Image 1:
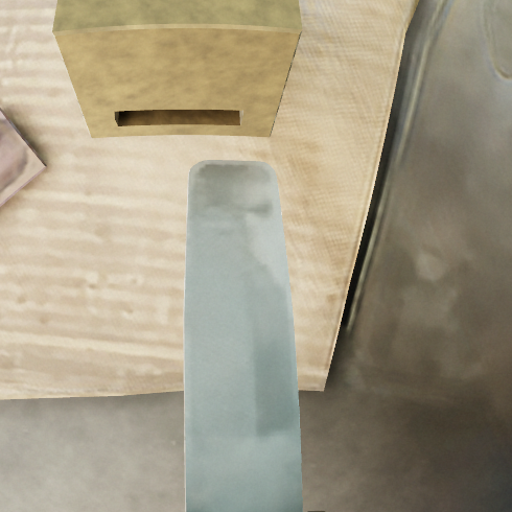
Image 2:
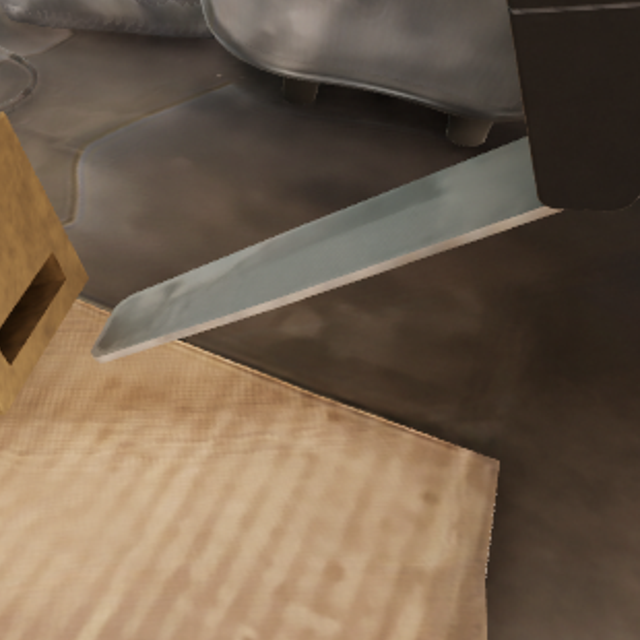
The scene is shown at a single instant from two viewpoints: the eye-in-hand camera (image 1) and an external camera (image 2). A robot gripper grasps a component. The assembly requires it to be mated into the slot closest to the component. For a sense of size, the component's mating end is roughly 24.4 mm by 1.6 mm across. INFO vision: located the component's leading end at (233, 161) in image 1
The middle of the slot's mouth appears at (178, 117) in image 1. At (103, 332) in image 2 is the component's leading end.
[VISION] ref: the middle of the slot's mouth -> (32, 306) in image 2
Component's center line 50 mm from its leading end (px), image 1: (241, 335)
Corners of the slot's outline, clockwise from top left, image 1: (112, 111), (244, 110), (241, 125), (116, 126)
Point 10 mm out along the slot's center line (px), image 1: (178, 152)
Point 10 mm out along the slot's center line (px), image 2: (74, 298)
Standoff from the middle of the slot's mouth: 2.8 mm
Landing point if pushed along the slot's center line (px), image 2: (92, 333)
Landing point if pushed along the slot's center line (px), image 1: (232, 152)
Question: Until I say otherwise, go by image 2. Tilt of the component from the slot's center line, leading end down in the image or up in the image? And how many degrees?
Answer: Down, 10°
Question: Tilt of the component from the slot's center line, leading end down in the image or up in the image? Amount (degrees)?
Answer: Down, 10°
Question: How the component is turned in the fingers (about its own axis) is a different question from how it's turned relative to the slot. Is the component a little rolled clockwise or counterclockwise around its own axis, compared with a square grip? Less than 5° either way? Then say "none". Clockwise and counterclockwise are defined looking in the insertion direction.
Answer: none
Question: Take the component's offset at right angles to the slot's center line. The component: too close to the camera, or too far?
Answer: Too far
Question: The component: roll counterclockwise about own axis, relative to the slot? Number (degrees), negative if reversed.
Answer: -1
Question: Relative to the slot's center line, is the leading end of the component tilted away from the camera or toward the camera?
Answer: Away
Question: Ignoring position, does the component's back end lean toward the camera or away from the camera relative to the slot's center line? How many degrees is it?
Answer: Toward, 6°
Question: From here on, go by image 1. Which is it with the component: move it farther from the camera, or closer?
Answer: Move it closer to the camera, 18.3 mm.
